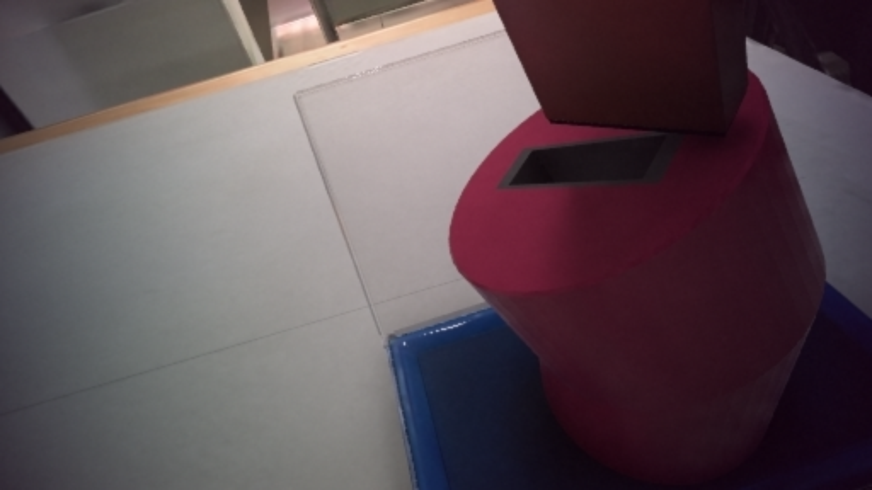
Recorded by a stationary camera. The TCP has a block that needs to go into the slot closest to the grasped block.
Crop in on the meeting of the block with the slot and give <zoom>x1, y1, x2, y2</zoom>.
<zoom>382, 0, 872, 490</zoom>
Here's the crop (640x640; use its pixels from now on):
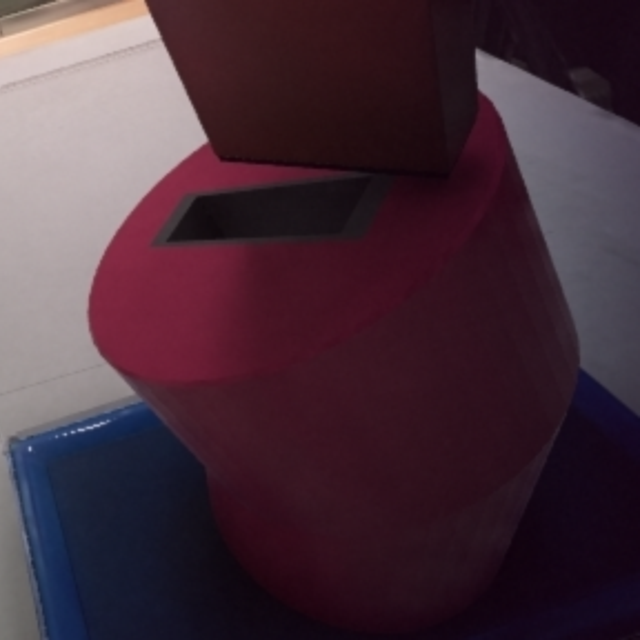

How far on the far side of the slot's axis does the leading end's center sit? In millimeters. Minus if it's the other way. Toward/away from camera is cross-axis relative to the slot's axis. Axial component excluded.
-5

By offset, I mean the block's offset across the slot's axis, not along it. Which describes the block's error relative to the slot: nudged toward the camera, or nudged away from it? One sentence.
It's nudged toward the camera.

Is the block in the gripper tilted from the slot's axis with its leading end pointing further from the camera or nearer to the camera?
Further

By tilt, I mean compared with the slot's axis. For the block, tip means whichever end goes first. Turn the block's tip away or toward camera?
toward

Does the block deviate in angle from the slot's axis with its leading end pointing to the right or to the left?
Left

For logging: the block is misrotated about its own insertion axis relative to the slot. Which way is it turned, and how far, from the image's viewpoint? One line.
clockwise 1.5 degrees

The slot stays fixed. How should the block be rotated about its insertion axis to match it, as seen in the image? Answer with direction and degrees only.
counterclockwise 1.5 degrees
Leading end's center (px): [335, 142]
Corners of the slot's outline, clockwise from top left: [196, 196], [373, 175], [340, 233], [165, 242]
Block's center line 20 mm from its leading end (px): [300, 16]
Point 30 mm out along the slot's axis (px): [153, 49]
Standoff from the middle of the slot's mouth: 7 mm
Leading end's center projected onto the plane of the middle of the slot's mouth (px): [354, 179]
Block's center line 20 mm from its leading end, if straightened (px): [269, 15]
